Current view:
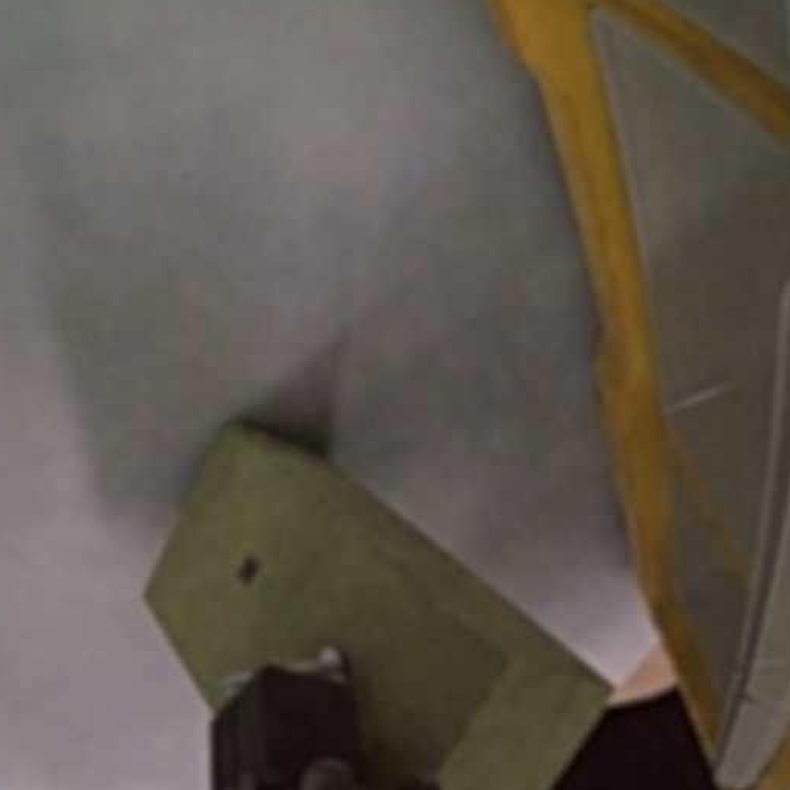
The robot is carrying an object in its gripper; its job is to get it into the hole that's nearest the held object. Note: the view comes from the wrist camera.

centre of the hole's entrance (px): (335, 672)
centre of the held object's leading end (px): (331, 667)
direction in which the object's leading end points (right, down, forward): [0.72, -0.06, 0.69]
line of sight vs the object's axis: 47.3 degrees
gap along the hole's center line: 3 mm
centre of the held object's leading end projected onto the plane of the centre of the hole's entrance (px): (344, 670)
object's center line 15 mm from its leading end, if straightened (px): (262, 654)

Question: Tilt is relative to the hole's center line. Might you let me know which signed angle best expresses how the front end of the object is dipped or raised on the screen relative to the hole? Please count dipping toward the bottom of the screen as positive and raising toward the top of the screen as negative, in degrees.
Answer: -15.7°

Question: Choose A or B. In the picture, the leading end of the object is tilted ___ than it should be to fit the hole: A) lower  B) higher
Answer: B

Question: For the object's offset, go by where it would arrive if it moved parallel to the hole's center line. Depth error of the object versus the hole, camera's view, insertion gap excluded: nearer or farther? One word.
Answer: nearer

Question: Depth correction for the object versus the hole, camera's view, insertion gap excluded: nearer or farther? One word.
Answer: farther

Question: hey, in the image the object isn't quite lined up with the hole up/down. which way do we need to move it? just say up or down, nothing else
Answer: down

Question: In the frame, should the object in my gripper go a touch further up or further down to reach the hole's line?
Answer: down

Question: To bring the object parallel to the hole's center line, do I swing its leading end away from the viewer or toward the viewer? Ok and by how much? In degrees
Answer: 4.0 degrees toward
